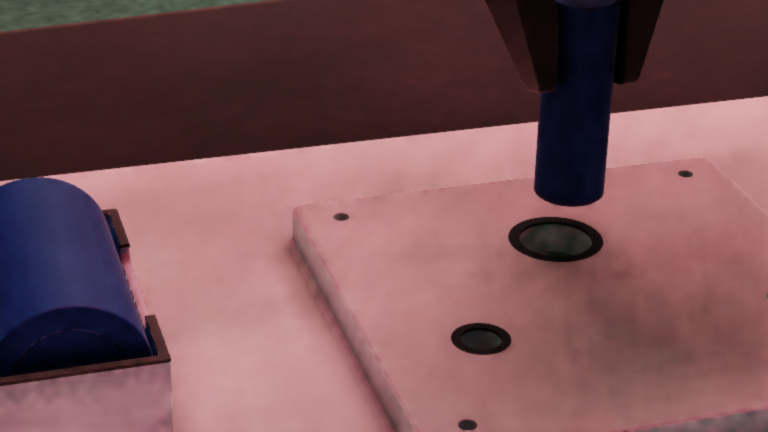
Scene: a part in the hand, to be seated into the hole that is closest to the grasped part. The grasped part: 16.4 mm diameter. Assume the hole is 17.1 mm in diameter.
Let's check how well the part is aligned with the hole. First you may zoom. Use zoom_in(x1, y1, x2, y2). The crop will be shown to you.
zoom_in(400, 0, 760, 360)
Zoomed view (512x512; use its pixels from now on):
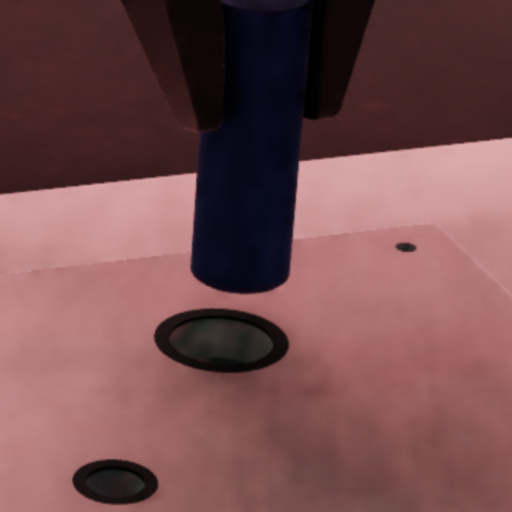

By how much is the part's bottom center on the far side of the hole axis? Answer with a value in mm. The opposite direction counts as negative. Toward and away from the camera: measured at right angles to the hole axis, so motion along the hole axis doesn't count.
8.0

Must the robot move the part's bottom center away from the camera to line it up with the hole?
No

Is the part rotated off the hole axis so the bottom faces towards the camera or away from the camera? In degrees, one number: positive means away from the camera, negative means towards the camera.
-1

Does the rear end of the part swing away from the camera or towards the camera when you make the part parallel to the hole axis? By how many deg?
Towards, 1 degree

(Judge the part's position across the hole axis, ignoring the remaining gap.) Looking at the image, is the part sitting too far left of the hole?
No

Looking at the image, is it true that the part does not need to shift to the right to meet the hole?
Yes

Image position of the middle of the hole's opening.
[221, 339]

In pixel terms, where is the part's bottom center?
[239, 273]

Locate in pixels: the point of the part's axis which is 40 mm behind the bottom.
[256, 47]

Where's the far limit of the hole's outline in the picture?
[223, 315]

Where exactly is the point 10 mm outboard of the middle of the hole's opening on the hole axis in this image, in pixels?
[225, 285]

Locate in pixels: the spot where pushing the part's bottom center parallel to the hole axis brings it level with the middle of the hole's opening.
[236, 318]

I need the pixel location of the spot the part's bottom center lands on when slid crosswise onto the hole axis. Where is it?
[224, 294]
